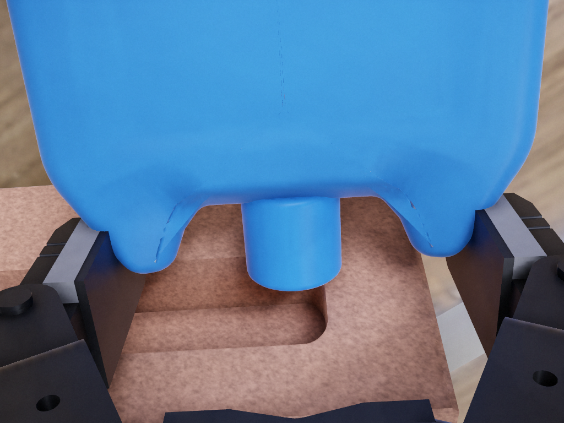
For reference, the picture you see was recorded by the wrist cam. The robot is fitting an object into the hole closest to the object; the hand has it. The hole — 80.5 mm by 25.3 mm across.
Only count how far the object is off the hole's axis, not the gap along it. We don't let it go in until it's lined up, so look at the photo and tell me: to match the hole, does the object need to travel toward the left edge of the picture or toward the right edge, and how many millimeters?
Toward the left edge, 33.1 mm
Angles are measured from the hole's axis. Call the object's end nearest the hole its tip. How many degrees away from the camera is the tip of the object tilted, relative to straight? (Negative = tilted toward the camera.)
-18°
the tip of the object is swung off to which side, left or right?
left
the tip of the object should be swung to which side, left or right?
right
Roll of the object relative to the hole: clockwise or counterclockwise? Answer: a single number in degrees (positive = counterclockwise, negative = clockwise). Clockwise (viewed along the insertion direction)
0
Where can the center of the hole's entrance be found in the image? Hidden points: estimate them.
x=140, y=304
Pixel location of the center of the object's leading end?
x=294, y=269
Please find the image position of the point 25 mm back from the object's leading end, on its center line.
x=287, y=153
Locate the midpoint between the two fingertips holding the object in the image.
x=292, y=223
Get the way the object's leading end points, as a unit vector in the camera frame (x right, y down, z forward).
[0.06, 0.92, 0.40]
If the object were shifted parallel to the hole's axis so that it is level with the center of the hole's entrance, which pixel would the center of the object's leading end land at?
x=296, y=297
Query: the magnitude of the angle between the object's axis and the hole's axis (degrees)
19
